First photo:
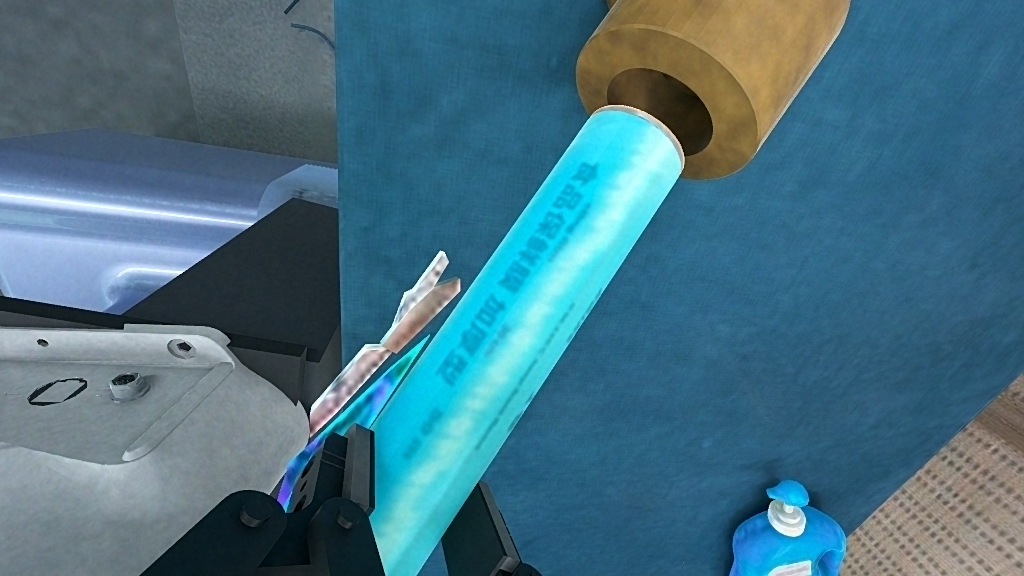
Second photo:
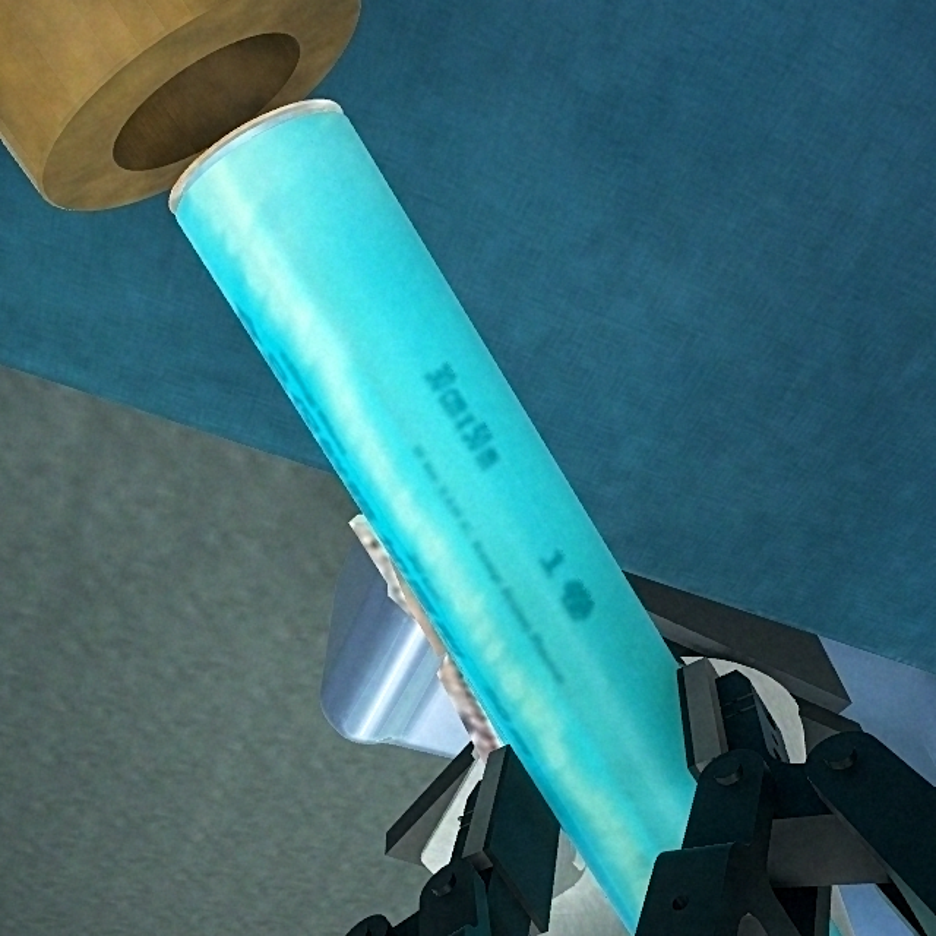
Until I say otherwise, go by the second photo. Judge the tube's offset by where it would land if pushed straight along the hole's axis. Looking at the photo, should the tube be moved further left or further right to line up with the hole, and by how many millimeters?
Further left, 2 mm
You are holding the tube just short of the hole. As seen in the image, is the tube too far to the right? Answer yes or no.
Yes
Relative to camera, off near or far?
Far
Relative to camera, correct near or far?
Near
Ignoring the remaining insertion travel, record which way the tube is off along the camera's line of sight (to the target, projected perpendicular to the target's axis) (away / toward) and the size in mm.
Away, 2 mm
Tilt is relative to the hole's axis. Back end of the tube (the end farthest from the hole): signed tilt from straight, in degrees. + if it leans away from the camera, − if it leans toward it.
-4°
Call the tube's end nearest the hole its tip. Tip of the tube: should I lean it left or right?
Left.
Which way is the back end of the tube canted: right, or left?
It's canted left.
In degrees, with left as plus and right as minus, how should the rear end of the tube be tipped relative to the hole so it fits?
-2°
